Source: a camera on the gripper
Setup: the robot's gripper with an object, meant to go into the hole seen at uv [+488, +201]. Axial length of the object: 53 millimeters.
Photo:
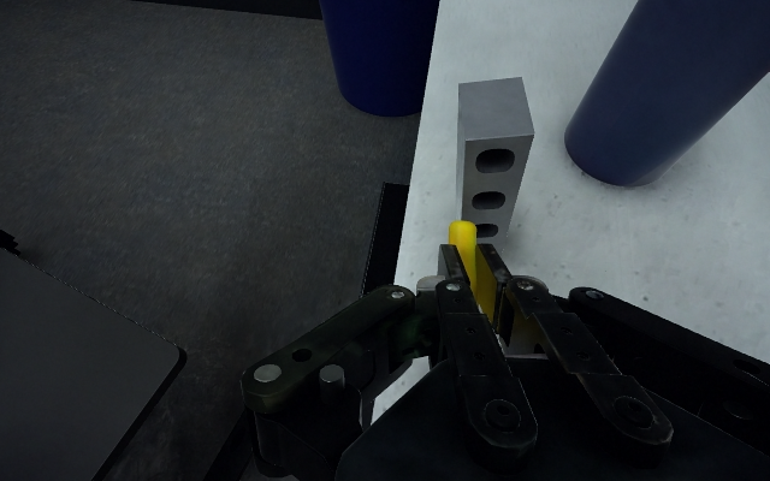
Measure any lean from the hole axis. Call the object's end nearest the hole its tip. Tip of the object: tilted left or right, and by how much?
Right by 6°
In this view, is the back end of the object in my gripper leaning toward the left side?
Yes
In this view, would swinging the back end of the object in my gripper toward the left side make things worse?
Yes
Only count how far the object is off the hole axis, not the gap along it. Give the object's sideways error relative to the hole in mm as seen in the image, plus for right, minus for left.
-12.3 mm
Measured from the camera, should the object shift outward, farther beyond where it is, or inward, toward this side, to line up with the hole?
Inward
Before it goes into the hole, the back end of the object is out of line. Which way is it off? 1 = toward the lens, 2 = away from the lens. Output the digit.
2
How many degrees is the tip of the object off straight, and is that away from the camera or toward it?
12°, toward the camera
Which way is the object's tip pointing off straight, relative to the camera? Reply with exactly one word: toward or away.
toward
